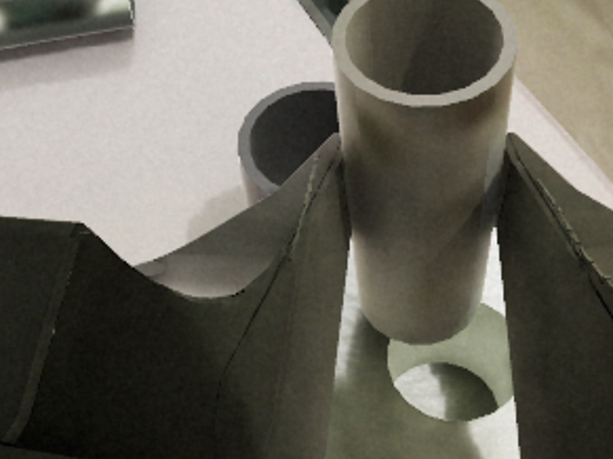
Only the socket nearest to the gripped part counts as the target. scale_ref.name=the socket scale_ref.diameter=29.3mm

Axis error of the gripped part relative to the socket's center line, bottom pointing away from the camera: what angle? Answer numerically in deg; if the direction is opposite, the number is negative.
2
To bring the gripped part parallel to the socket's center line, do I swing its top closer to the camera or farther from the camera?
Farther
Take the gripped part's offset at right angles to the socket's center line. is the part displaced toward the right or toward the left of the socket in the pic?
toward the left
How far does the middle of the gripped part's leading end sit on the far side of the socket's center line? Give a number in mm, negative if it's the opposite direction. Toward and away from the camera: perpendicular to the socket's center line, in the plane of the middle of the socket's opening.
12.4
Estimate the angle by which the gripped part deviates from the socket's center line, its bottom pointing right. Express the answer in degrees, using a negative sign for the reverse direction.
3
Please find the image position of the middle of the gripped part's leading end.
[420, 289]
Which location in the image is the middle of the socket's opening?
[457, 357]
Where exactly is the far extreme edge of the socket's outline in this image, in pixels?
[468, 298]
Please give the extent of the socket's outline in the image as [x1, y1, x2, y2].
[387, 297, 525, 420]
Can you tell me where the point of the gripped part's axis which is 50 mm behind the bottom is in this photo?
[423, 147]
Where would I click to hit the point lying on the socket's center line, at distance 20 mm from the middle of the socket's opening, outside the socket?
[468, 314]
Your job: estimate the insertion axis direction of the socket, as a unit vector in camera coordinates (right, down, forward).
[-0.03, 0.71, 0.70]
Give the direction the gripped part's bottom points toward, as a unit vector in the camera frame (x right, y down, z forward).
[0.03, 0.70, 0.71]
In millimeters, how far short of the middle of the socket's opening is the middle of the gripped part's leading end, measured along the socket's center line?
4.3 mm
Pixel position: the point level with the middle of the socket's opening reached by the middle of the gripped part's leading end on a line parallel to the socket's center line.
[419, 298]
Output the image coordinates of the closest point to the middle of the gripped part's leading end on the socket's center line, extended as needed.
[459, 348]
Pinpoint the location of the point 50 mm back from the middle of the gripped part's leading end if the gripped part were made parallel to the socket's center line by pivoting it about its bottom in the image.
[441, 143]
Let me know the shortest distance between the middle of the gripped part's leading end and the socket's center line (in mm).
16.3 mm
